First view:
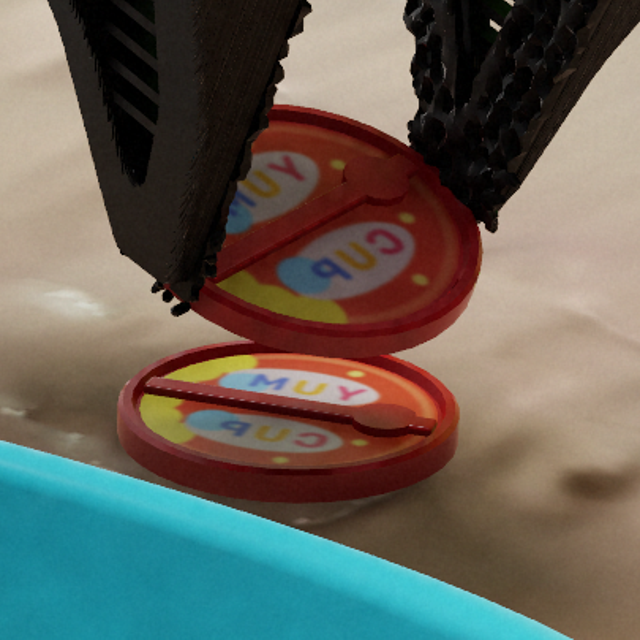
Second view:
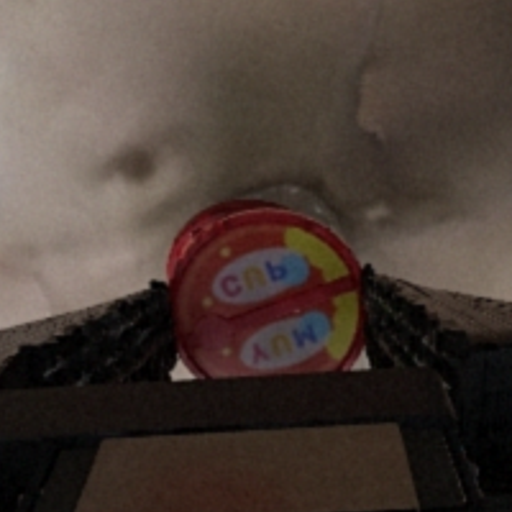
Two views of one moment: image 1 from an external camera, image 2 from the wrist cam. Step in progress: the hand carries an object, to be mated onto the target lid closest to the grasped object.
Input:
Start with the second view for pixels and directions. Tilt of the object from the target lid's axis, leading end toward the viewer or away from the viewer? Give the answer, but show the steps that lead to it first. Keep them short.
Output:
If it were straight, the object would be seen about 39° from end-on
It's seen about 18° from end-on
Its tail end leans 39 - 18 = 21° toward the viewer, so its leading end points away from the viewer
Answer: away
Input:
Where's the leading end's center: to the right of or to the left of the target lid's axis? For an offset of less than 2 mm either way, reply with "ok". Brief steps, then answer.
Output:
Leading end at [269, 307], target lid at [249, 278]
Gap along the axis ≈ 31.6 mm
Pushed straight on, it lands at [271, 239]
Its miss has a component of 20.0 px to the right
Scale that way ≈ 3.35 px/mm
Offset = 20.0 / 3.35 = 6.0 mm
Answer: right
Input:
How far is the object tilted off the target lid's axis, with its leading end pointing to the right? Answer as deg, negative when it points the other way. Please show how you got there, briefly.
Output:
Leading end at [269, 307]
10 mm back along its center line: [267, 321]
If it were straight, that would be at [268, 334]
The difference has a component of 1.6 px to the left
At about 4.28 px/mm, that's 1.6 / 4.28 = 0.4 mm
Its tail end leans asin(0.4 / 10) = 2° that way, so its leading end points to the right
Answer: 2
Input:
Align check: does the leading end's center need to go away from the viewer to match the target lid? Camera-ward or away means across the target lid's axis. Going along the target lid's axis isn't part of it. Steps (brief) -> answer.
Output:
The second view: leading end at [269, 307], target lid at [249, 278]
The first view: leading end at [302, 237], target lid at [289, 401]
Let g be the gap along the axis, d the offset away from the second view's camera, and s the offset to the right in the second view
s ≈ 6.0 mm
In the second view it looks 6.8 mm out along the axis: 0.59 g + 0.8 d - 0.02 s = 6.8
In the first view it looks 22.9 mm out along the axis: 0.92 g + 0.35 d - 0.17 s = 22.9
Solving: g = 31.6 mm, d = -14.6 mm
Answer: yes
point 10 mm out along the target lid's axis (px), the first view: [291, 338]
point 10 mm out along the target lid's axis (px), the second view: [247, 299]
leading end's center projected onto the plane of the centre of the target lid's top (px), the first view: [295, 445]
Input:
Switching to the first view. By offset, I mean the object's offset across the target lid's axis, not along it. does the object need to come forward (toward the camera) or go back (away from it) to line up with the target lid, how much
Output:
back, 15.8 mm
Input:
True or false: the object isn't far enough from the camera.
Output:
True
